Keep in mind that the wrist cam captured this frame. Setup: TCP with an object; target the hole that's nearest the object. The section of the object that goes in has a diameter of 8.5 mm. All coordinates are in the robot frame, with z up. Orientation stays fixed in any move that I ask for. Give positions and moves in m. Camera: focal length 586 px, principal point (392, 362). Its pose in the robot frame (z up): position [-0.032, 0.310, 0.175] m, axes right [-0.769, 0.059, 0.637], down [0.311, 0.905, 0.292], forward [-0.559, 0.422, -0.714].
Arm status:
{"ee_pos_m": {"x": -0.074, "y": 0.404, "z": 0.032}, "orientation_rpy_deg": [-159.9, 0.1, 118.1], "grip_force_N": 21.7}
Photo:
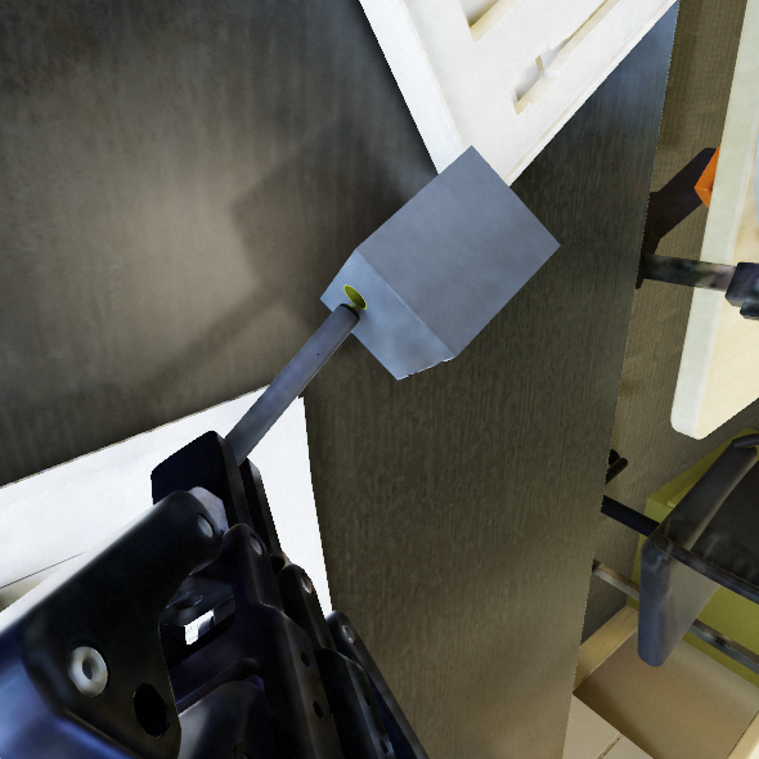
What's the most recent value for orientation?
[-159.9, 0.1, 118.1]
